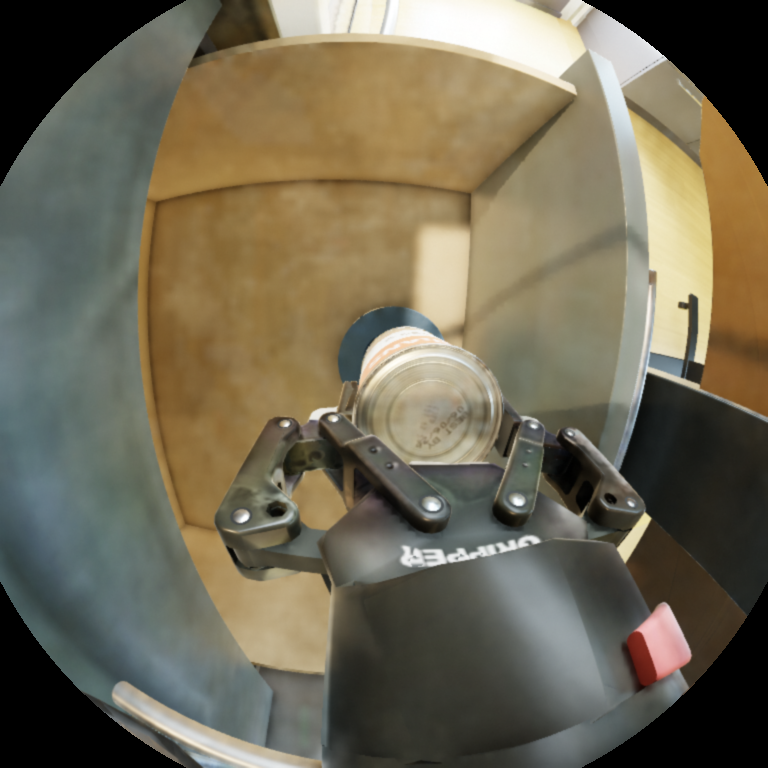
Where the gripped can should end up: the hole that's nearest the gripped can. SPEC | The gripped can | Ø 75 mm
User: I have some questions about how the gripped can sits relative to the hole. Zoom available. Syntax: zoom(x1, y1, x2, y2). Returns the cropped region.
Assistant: zoom(290, 300, 470, 480)
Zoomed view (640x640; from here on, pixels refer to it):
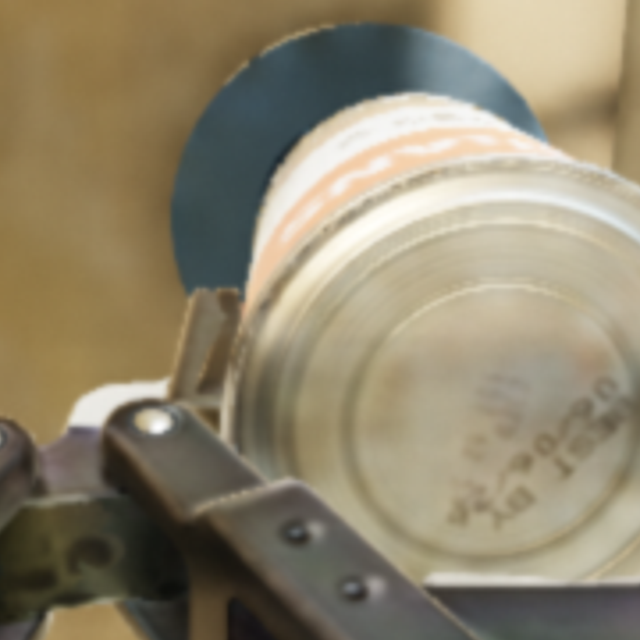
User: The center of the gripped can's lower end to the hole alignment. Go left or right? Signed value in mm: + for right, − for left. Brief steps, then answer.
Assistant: Leading end at x=414, y=254, hole at x=369, y=222
Gap along the axis ≈ 106.9 mm
Pushed straight in, it lands at x=371, y=186
Its miss has a component of 1.3 px right
Scale that way ≈ 2.98 px/mm
Offset = 1.3 / 2.98 = 0.4 mm
=> -0.4
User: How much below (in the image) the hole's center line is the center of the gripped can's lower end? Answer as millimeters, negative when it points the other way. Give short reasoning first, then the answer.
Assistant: Leading end at x=414, y=254, hole at x=369, y=222
Gap along the axis ≈ 106.9 mm
Pushed straight in, it lands at x=371, y=186
Its miss has a component of 36.0 px toward the top of the picture
Scale that way ≈ 2.95 px/mm
Offset = 36.0 / 2.95 = 12.2 mm
=> -12.2
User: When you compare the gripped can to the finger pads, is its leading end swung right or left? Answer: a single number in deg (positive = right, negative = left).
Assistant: 0
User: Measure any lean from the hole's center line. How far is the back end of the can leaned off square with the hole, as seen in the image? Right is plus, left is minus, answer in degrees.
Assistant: -2°
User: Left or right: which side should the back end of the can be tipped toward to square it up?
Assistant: Right
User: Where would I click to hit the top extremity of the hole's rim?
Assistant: x=370, y=109
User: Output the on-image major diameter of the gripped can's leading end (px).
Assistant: 317
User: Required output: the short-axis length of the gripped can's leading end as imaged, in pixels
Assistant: 307
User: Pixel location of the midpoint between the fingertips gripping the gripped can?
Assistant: x=465, y=331
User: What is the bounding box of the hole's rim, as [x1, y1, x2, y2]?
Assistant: [256, 109, 480, 331]
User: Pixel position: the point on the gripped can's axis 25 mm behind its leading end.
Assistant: x=426, y=279
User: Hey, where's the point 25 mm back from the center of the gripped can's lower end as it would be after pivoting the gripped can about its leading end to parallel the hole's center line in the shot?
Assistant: x=429, y=278
